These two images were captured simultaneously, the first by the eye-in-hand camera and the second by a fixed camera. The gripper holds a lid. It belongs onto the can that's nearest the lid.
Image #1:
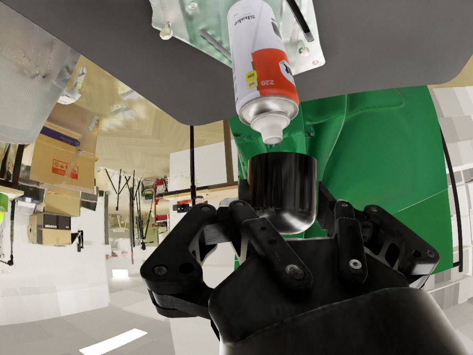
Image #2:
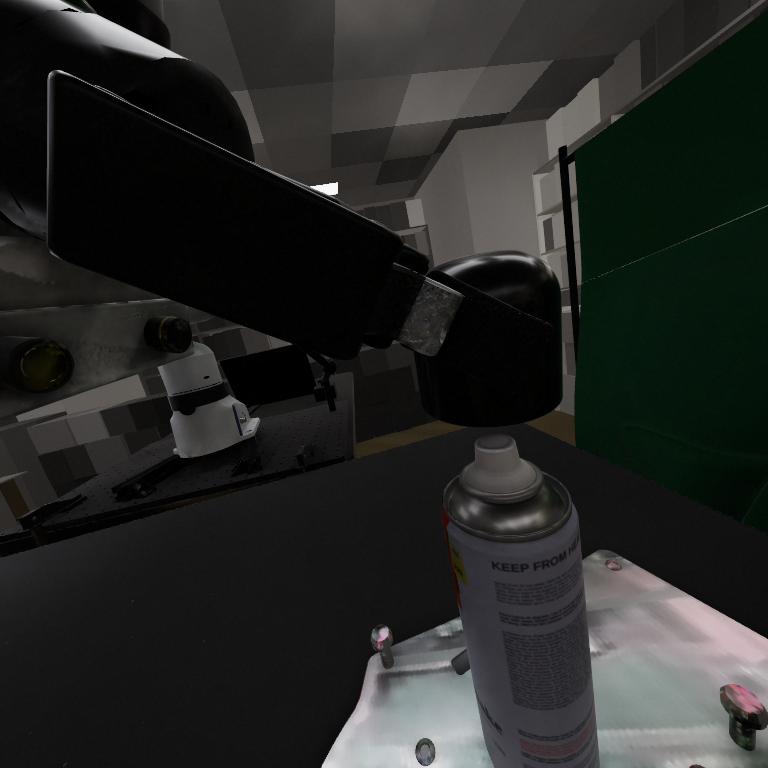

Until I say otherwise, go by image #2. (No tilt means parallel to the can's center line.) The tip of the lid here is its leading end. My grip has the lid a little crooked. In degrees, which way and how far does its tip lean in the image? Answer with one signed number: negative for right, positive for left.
3°
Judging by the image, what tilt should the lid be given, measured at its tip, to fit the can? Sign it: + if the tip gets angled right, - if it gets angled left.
3°
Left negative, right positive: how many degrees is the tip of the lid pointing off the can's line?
-3°
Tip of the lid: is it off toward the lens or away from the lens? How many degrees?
Away from the lens, 8°
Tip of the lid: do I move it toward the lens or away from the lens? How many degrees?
Toward the lens, 8°
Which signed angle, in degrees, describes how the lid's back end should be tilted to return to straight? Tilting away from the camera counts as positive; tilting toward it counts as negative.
+8°
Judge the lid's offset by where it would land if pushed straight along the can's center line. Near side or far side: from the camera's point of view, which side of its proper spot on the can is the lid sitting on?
Far side
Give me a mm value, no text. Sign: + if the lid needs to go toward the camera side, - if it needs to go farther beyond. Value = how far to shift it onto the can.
5.7
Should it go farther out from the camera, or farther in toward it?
Farther in toward the camera, 5.7 mm.
